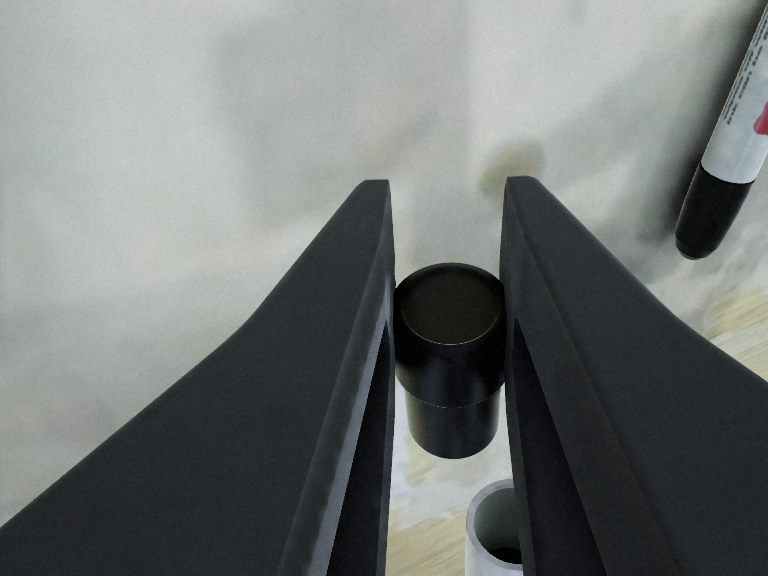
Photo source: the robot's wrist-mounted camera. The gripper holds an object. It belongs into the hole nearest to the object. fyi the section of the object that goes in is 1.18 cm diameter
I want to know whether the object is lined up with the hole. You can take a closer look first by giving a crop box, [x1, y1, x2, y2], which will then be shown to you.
[240, 106, 710, 576]
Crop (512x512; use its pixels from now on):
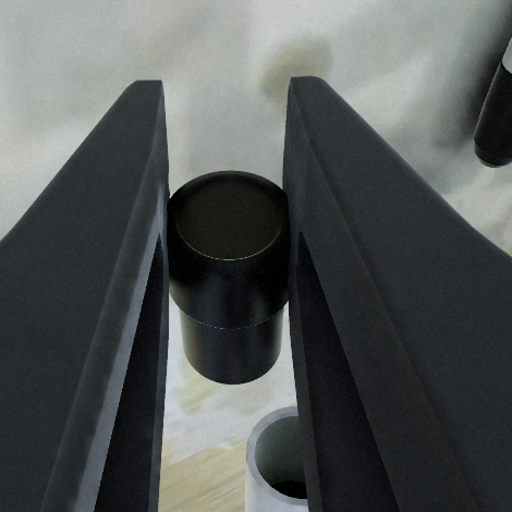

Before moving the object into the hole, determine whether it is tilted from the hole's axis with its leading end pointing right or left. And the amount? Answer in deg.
0°

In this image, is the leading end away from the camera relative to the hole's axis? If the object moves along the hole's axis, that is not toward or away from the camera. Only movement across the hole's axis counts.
yes

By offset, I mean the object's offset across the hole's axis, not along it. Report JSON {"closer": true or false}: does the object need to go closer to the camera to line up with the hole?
{"closer": true}

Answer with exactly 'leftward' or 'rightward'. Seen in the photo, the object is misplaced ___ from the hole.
leftward

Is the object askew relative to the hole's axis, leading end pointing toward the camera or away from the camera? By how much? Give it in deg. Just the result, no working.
away, 4°

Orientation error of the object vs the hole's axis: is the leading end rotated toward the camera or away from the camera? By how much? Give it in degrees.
away, 4°
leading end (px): (231, 342)
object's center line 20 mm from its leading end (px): (229, 240)
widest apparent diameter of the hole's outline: 96 px
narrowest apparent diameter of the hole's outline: 84 px
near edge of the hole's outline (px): (300, 498)
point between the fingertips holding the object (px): (225, 127)
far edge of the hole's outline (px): (302, 411)
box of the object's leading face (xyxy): [182, 301, 281, 387]
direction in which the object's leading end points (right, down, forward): [0.08, 0.65, 0.76]
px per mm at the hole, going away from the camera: 7.1
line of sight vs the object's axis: 31°
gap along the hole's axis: 1.69 cm
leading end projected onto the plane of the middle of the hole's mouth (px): (232, 416)
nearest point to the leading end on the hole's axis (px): (309, 381)
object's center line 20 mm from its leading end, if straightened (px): (231, 229)
